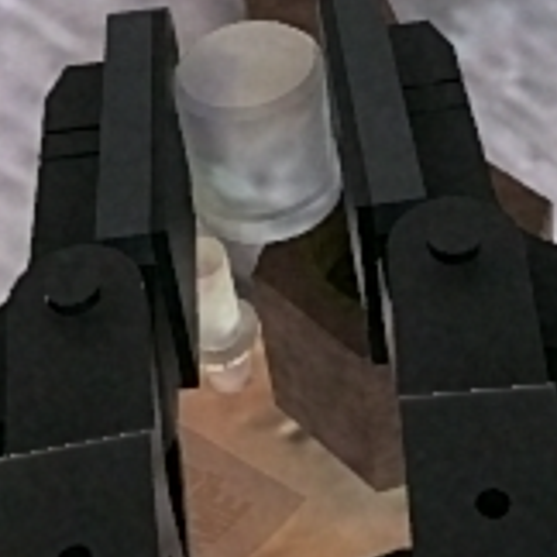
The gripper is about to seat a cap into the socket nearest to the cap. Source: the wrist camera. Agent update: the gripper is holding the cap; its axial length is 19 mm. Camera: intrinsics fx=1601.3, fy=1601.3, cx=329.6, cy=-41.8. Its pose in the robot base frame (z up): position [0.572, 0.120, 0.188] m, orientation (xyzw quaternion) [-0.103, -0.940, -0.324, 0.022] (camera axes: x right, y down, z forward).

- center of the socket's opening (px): [402, 235]
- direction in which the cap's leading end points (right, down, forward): [0.09, 0.82, 0.56]
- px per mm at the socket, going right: 8.5
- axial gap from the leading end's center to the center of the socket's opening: 11 mm
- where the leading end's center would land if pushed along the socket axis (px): [278, 257]

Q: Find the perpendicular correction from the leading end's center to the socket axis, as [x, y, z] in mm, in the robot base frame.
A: [-14.7, 1.2, -0.5]

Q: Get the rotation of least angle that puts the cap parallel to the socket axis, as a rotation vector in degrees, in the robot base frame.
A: [-4, 0, 1]

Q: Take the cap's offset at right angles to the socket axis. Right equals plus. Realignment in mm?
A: 15 mm

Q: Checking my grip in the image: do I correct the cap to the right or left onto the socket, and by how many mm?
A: Right, 15 mm

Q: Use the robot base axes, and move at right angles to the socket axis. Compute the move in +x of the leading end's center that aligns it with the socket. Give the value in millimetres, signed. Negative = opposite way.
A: -15

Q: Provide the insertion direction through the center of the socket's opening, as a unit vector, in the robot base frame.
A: [0.08, 1.00, 0.00]

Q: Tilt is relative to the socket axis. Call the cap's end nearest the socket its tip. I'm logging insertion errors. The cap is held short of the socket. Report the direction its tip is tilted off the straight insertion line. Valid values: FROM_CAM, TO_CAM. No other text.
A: TO_CAM

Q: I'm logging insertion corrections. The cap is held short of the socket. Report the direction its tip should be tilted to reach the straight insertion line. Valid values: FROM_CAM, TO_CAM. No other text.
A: FROM_CAM
